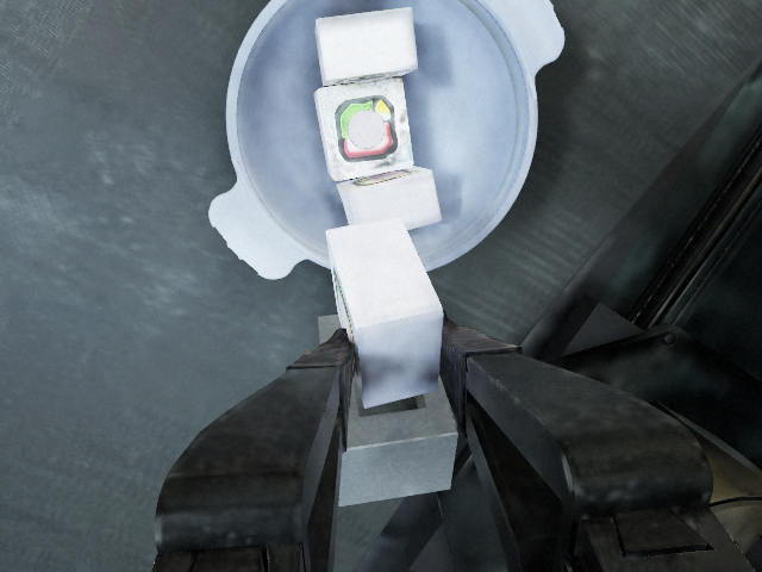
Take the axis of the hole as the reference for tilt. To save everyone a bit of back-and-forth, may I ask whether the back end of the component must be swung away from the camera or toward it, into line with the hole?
Away

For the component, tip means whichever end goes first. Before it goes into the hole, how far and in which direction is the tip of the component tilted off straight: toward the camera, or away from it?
3.3° away from the camera

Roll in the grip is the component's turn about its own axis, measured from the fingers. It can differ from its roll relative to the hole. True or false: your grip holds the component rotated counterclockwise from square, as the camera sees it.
True

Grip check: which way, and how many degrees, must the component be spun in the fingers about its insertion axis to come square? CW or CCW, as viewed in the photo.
CW 10.7°

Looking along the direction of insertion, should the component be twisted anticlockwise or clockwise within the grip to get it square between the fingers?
clockwise

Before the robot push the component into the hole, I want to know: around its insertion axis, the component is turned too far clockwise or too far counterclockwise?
Too far counterclockwise

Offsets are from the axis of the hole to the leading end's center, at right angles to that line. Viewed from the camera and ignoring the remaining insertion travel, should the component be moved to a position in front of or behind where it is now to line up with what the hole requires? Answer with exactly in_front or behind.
behind

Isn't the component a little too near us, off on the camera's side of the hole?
Yes
